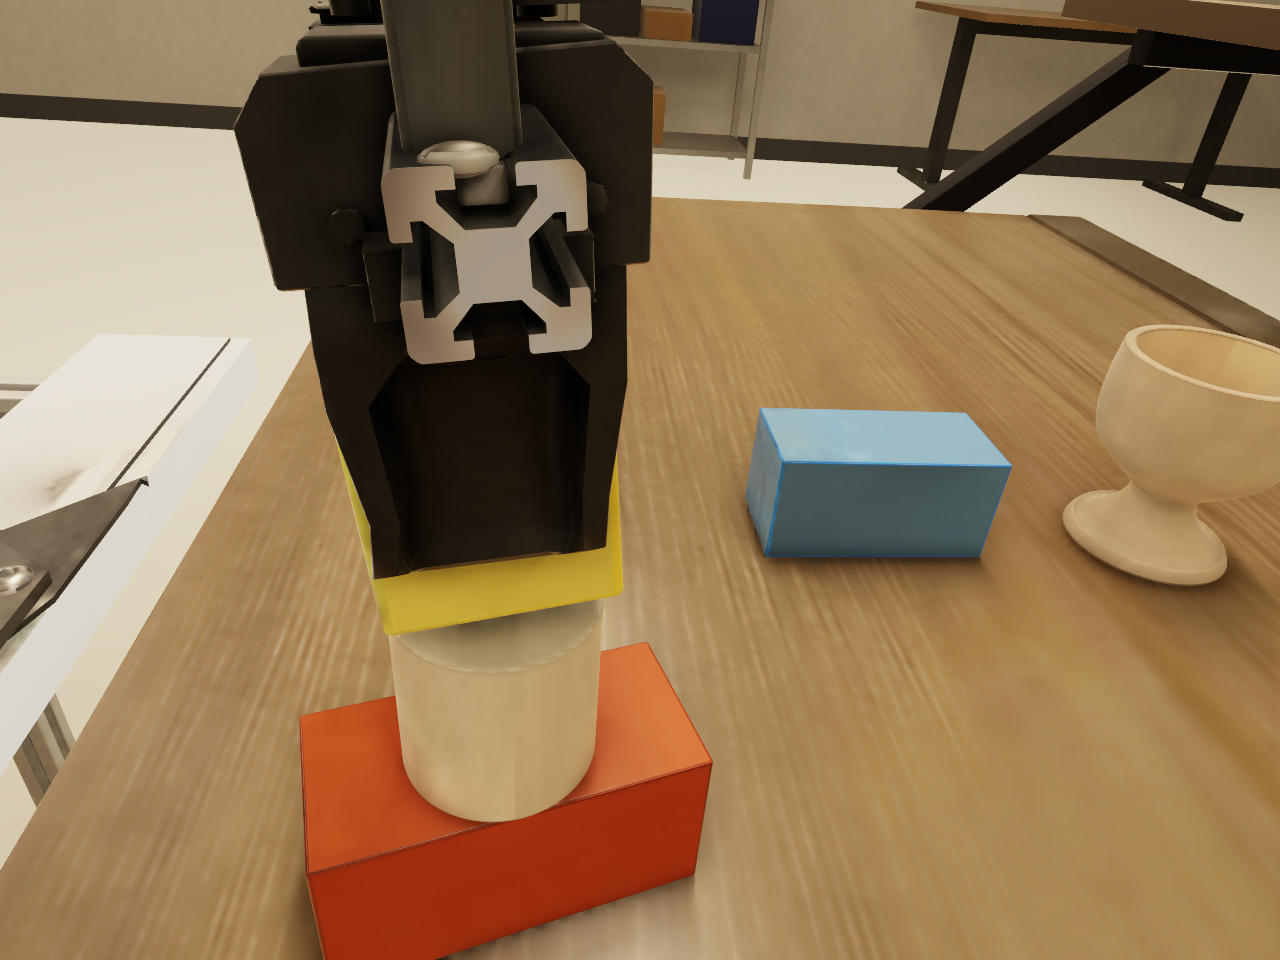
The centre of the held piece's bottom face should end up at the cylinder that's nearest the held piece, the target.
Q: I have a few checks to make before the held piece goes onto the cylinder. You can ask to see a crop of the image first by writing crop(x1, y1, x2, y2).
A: crop(250, 420, 610, 780)
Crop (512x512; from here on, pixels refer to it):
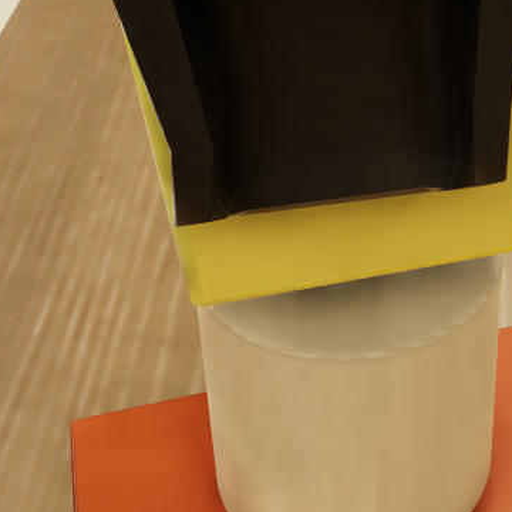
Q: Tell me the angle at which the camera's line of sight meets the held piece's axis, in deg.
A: 54°
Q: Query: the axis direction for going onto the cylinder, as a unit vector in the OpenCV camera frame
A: [-0.07, 0.84, 0.53]
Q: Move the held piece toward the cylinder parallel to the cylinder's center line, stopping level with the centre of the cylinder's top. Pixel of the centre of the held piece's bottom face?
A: (351, 243)
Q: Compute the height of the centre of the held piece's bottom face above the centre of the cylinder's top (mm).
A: 7.5 mm
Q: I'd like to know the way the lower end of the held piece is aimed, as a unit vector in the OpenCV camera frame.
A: [0.03, 0.84, 0.54]
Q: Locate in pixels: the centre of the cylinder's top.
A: (350, 247)
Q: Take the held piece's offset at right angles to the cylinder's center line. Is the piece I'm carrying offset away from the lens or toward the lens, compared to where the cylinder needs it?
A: It's offset away from the lens.
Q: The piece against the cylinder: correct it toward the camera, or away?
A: toward the camera
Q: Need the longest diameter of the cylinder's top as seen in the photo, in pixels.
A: 310 px
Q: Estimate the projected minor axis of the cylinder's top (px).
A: 197 px
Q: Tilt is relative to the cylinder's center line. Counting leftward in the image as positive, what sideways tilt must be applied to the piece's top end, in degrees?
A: -6°
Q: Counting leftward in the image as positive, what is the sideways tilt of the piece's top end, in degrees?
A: 6°
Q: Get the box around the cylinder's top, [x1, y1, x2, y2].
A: [192, 158, 501, 357]
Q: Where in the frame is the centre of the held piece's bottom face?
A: (350, 181)
